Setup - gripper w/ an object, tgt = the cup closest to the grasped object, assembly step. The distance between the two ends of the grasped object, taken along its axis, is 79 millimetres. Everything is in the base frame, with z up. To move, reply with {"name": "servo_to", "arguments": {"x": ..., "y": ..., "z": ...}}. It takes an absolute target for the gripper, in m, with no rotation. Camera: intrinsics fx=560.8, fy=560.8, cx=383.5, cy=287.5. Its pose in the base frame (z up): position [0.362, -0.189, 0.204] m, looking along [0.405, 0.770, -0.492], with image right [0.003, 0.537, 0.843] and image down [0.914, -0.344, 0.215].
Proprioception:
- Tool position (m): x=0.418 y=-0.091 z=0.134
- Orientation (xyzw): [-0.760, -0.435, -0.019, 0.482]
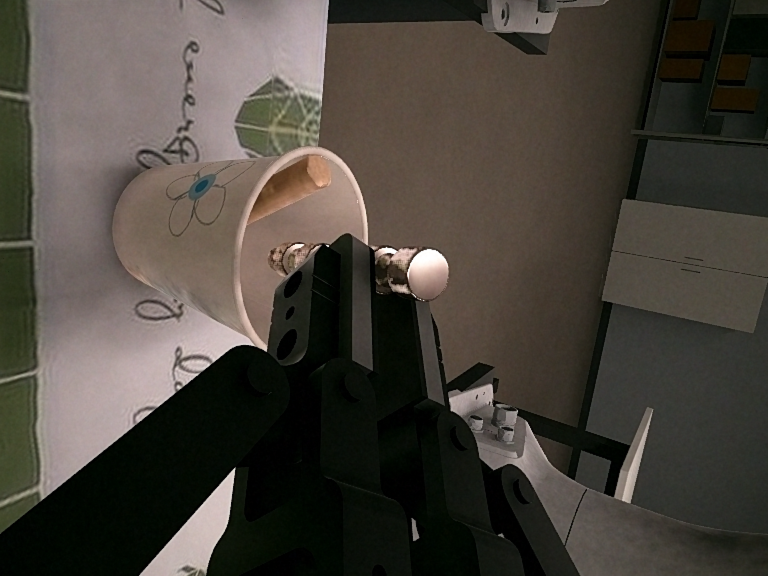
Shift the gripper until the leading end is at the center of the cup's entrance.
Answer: {"name": "servo_to", "arguments": {"x": 0.425, "y": -0.073, "z": 0.132}}
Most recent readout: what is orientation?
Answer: [-0.760, -0.435, -0.019, 0.482]
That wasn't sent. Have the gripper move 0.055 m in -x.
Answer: {"name": "servo_to", "arguments": {"x": 0.363, "y": -0.091, "z": 0.134}}
